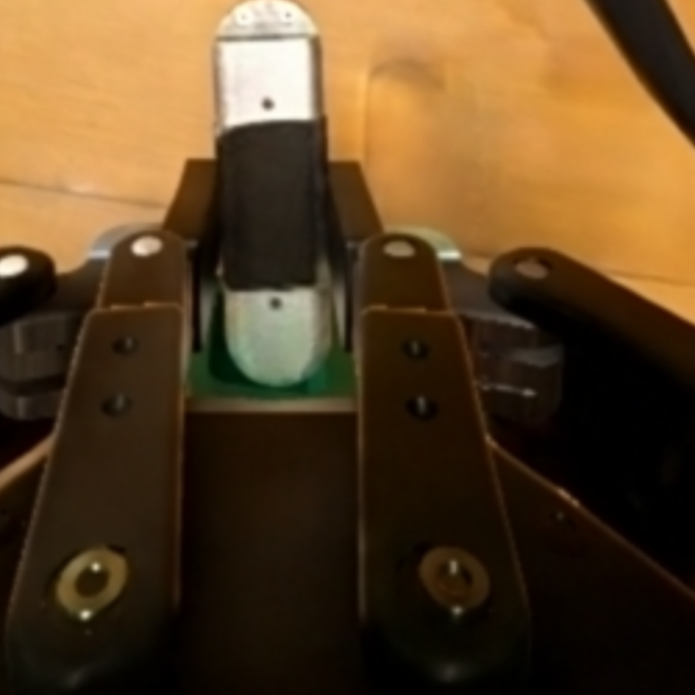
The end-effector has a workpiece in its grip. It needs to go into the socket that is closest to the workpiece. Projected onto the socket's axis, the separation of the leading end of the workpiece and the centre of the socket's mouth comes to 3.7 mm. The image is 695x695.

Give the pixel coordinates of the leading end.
(280, 359)
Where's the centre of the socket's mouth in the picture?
(267, 340)
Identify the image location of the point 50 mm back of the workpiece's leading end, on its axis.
(271, 157)
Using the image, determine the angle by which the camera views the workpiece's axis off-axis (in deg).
56°
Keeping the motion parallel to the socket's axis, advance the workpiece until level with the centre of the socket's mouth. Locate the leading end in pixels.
(277, 370)
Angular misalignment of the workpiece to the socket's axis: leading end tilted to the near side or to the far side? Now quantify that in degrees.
near side, 11°
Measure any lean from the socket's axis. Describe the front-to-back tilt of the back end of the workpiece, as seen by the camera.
Leaning away from the camera
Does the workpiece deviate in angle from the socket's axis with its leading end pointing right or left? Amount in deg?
right, 14°
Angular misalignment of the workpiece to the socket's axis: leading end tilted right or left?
right
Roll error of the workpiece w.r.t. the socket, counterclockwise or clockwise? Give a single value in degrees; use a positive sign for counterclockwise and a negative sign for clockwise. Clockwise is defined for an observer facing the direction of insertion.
-1
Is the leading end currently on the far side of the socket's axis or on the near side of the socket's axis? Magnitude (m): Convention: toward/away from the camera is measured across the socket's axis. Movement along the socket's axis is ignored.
near side, 0.0084 m
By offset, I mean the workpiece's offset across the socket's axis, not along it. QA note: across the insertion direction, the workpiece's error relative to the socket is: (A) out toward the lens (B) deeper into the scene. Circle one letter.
A
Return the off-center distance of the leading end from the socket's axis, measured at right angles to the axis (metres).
0.0093 m
